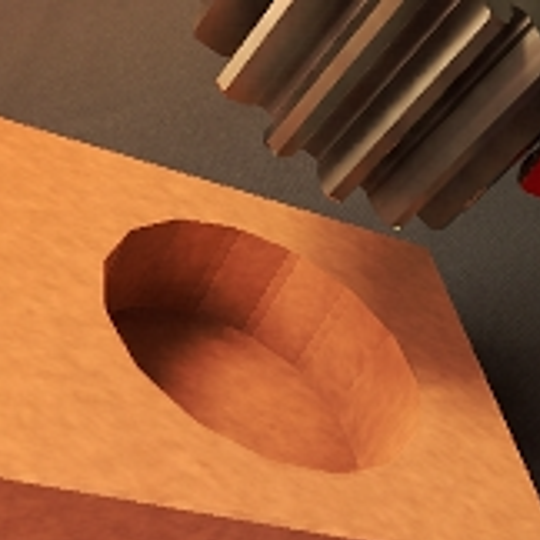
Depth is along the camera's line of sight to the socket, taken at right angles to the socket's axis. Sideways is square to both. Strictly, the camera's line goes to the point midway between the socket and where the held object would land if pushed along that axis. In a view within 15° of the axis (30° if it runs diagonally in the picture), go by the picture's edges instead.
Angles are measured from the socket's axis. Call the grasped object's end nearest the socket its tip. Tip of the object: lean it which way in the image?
Right

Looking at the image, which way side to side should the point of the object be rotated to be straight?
Right

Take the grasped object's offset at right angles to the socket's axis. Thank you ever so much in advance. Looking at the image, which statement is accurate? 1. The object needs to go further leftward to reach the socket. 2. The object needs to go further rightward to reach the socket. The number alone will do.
2

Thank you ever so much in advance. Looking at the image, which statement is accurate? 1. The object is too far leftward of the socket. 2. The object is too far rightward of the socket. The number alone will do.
1

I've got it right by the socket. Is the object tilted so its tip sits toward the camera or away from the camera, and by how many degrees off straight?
Tip away from the camera, 3°

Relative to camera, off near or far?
Far

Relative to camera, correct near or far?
Near
